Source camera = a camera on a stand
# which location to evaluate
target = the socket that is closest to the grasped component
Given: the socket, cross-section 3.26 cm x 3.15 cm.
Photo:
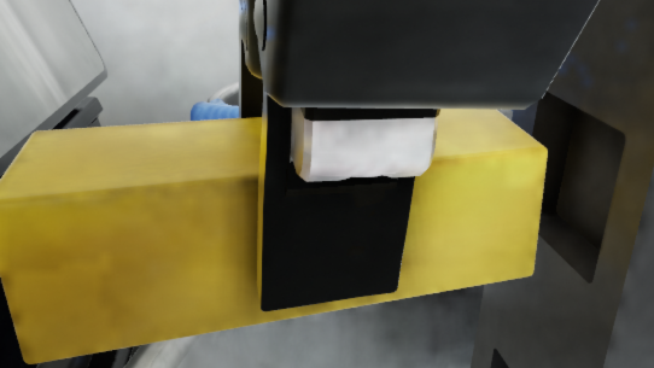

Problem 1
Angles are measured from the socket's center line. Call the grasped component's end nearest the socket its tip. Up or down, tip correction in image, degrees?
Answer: Down 4.7°
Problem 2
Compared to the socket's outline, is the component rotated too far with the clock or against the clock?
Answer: with
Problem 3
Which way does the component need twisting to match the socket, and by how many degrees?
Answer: Counterclockwise, 1.6°
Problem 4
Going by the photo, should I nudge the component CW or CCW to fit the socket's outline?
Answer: Nudge it 1.6° CCW.
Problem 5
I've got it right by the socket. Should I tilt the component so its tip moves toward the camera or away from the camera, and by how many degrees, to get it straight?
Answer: Tip away from the camera, 2.5°
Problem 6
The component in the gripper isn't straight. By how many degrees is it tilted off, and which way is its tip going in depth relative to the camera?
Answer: 2.5°, tip toward the camera
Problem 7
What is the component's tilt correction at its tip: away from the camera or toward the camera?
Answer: The tip needs 2.5° away from the camera.
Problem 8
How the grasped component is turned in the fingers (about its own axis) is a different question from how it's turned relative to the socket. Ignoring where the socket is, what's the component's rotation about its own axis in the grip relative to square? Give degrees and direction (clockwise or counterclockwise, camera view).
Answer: 5.8° counterclockwise
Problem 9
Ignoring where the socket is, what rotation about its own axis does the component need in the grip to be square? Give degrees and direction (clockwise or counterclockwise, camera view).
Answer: 5.8° clockwise
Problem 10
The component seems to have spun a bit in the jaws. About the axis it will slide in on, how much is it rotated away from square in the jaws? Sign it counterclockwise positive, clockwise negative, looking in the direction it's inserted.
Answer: 5.8°
